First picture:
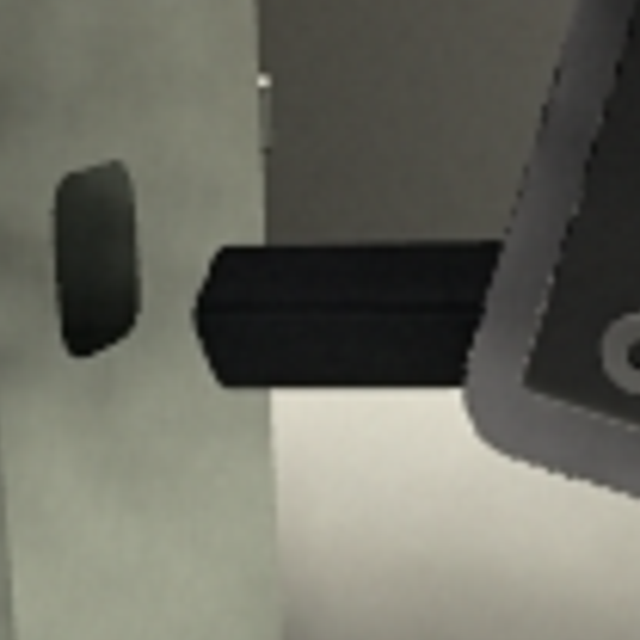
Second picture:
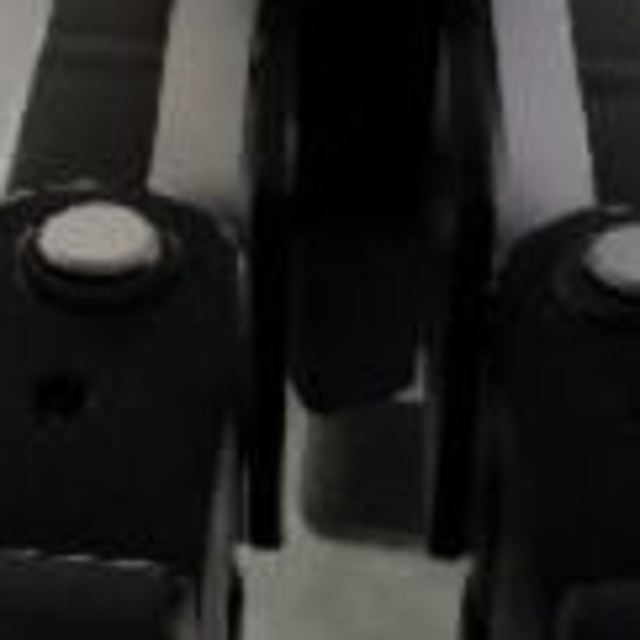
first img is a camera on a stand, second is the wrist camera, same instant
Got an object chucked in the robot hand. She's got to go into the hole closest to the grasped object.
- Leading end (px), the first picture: [215, 319]
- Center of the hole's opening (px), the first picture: [98, 259]
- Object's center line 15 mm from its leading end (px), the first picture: [419, 314]
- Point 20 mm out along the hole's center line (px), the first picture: [380, 271]
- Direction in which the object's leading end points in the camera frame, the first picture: [-1.00, 0.02, 0.05]
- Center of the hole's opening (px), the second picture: [394, 472]
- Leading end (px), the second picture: [344, 362]
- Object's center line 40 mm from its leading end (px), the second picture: [364, 9]
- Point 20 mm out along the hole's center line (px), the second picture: [416, 321]
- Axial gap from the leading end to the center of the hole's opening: 6.4 mm
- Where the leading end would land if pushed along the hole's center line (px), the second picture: [339, 408]
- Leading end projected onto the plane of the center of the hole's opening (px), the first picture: [129, 315]
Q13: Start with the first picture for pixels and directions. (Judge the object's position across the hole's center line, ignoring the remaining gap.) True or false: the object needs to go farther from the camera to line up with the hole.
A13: False
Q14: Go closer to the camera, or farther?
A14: Closer.
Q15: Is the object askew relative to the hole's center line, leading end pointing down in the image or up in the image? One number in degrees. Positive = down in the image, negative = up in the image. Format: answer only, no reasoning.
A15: 4
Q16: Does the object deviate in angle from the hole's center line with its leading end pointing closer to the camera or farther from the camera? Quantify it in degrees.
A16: 0 degrees
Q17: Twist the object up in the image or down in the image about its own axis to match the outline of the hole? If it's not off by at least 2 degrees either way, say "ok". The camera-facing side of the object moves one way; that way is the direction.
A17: Up
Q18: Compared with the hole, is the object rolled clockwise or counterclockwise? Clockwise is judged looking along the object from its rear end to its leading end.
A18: Counterclockwise
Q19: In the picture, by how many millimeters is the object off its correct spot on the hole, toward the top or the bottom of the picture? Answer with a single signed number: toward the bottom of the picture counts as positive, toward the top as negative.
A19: +3.9 mm
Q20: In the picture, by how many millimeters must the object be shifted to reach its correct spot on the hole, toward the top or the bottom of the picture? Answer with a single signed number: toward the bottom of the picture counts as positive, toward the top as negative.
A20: -3.9 mm
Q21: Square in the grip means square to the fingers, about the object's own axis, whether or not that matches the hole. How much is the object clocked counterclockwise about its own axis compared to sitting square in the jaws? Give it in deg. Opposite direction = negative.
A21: 23
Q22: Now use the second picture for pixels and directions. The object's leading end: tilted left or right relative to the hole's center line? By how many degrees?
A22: Right, 1 degree
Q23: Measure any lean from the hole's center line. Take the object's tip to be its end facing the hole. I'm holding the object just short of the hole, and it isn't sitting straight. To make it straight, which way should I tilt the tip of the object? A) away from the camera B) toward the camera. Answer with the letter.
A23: B
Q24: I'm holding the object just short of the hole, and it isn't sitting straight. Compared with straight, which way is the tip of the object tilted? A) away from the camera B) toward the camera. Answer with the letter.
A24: A
